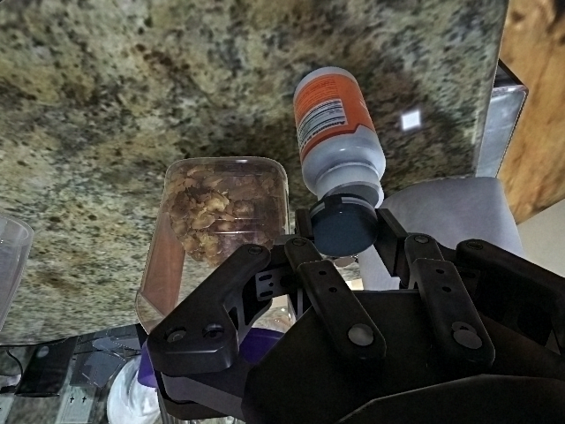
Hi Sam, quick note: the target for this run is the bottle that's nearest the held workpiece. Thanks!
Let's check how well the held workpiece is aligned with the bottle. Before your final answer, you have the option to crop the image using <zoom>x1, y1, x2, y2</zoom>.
<zoom>260, 140, 400, 280</zoom>
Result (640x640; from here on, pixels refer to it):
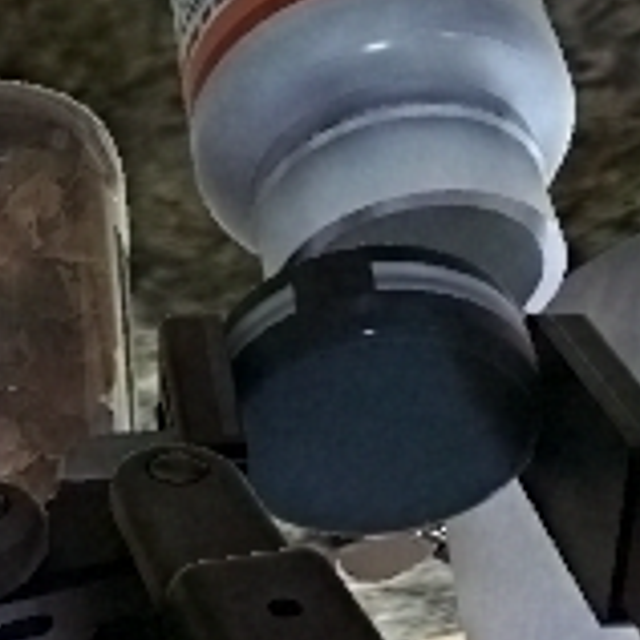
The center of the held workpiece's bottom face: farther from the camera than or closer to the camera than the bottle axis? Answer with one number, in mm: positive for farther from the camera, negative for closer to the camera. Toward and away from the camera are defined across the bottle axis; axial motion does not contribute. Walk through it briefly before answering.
Leading end at (365, 358), bottle at (416, 288)
Gap along the axis ≈ 5.8 mm
Pushed straight on, it lands at (357, 321)
Its miss has a component of 20.0 px farther from the camera
Scale that way ≈ 4.63 px/mm
Offset = 20.0 / 4.63 = 4.3 mm
=> 4.3
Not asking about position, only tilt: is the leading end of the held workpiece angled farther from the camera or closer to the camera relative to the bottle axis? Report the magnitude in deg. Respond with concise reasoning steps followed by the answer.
If it were straight, the held workpiece would be seen about 56° from end-on
It's seen about 47° from end-on
Its back end leans 56 - 47 = 9° closer to the camera, so its leading end points farther from the camera
=> 9° farther
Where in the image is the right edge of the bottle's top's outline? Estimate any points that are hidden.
(568, 255)
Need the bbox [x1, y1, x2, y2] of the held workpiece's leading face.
[208, 241, 523, 458]
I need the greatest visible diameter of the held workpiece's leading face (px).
317
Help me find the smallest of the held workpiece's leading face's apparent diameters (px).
212
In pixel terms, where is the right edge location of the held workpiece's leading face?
(523, 325)
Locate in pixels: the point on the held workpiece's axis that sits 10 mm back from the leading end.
(376, 418)
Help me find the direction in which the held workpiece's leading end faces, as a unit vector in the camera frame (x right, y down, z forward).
[0.00, -0.70, 0.71]
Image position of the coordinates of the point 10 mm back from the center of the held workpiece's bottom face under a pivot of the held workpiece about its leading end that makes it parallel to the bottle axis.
(378, 426)
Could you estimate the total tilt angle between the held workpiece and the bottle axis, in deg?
10
